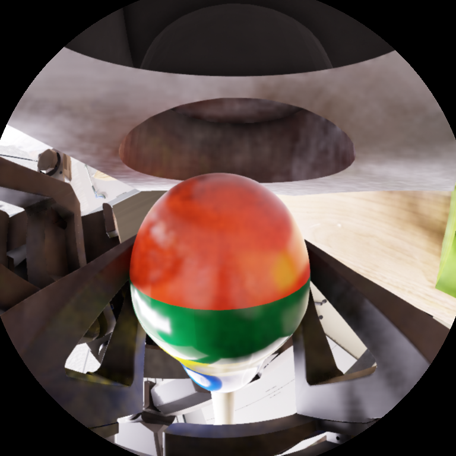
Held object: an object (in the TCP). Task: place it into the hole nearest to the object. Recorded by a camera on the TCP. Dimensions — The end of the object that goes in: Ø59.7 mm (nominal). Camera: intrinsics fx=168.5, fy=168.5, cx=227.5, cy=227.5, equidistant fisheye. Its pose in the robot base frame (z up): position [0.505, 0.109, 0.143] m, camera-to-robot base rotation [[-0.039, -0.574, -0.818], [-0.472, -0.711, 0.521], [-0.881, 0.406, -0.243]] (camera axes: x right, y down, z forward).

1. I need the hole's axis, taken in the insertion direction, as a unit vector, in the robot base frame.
[0.66, 0.65, -0.39]
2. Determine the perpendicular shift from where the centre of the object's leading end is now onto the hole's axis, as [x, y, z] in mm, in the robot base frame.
[5.4, -7.0, -2.6]
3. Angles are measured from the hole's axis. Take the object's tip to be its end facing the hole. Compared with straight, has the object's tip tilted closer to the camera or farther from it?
Farther from the camera.
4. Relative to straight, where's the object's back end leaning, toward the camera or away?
It's leaning toward the camera.
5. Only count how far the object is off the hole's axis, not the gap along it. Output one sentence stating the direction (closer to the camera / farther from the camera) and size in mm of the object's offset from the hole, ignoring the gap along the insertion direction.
The object is 7.5 mm farther from the camera.
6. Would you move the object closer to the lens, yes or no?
Yes
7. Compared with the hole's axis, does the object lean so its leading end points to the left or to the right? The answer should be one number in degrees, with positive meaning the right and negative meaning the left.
-1
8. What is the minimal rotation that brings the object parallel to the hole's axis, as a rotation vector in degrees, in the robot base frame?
[-1, 0, -2]
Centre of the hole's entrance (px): [237, 166]
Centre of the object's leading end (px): [219, 175]
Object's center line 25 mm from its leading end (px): [219, 250]
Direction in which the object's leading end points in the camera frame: [0.00, -1.00, -0.08]
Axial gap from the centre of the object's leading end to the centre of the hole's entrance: 1.4 mm
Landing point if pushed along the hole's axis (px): [219, 171]
